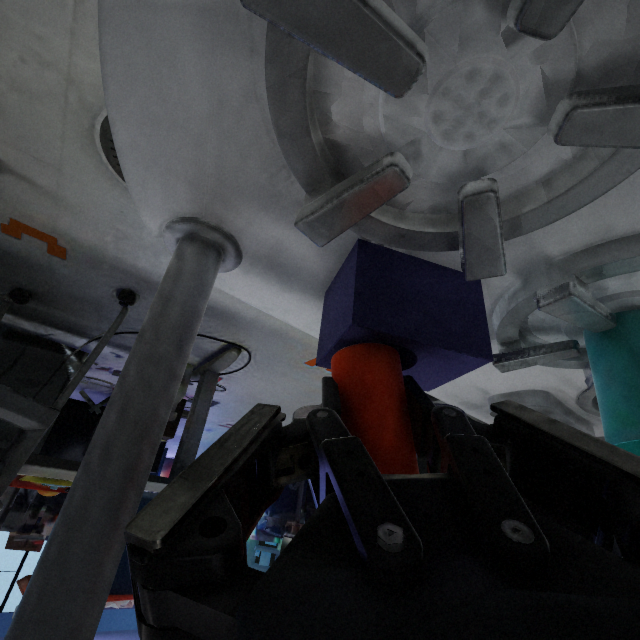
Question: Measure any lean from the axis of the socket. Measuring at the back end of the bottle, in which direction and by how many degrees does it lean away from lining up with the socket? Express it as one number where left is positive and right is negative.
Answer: -8°
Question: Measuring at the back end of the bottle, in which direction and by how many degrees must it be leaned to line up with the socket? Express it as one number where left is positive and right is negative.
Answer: +8°
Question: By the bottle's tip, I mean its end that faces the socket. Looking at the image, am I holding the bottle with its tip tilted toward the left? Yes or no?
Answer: Yes
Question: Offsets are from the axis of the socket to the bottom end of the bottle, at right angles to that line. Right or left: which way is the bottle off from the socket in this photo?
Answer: It's off to the left.
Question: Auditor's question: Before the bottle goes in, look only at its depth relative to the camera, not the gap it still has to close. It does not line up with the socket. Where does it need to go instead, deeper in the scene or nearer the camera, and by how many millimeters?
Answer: Deeper in the scene, 6 mm
